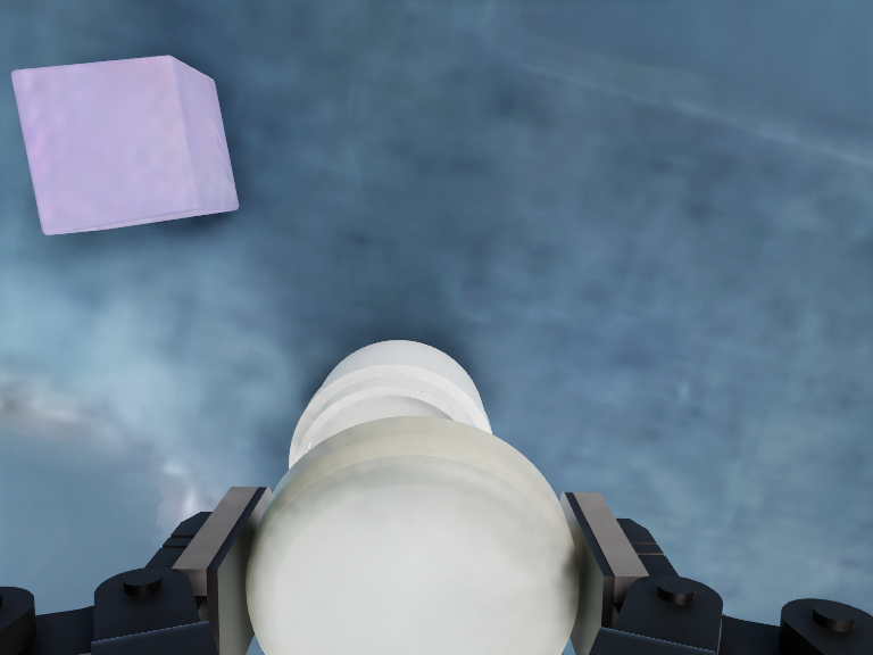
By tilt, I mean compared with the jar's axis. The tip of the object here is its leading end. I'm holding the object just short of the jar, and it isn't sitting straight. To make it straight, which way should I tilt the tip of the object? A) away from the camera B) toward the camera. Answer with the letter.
A

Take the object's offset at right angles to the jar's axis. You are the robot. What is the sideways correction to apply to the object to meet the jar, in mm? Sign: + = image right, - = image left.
-6 mm

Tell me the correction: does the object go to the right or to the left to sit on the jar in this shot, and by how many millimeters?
To the left, 6 millimeters
